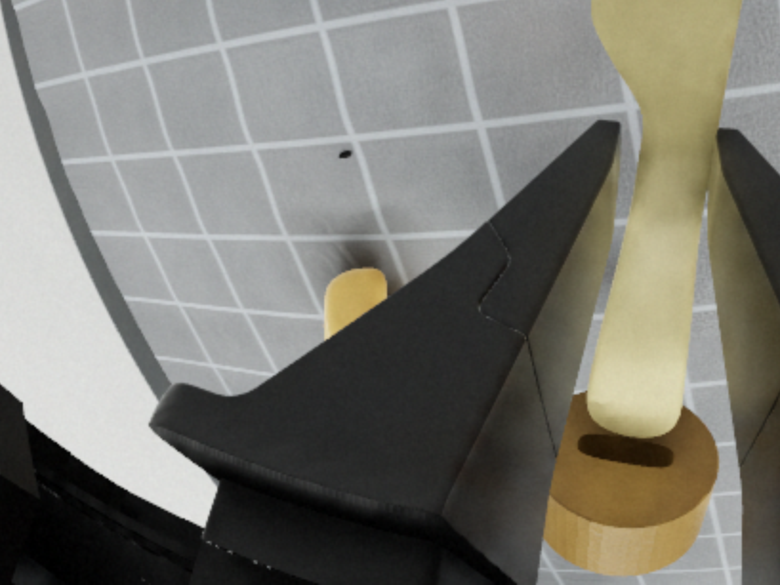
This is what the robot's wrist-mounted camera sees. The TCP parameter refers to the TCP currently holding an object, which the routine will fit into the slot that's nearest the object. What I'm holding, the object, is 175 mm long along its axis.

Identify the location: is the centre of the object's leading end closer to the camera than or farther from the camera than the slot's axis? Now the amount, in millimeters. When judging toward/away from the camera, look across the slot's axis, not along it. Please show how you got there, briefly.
Leading end at [629, 432], slot at [625, 450]
Gap along the axis ≈ 2.7 mm
Pushed straight in, it lands at [628, 438]
Its miss has a component of 11.8 px farther from the camera
Scale that way ≈ 2.96 px/mm
Offset = 11.8 / 2.96 = 4.0 mm
So: farther, 4.0 mm

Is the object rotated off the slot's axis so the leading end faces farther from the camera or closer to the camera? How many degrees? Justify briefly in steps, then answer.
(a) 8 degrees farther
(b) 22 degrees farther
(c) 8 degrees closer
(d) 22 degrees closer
If it were straight, the object would be seen about 39° from end-on
It's seen about 31° from end-on
Its rear end leans 39 - 31 = 8° closer to the camera, so its leading end points farther from the camera
So: a

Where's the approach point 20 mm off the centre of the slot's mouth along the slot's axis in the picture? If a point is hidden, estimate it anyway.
[632, 400]

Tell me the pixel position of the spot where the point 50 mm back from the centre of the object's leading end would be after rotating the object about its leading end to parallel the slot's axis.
[649, 282]
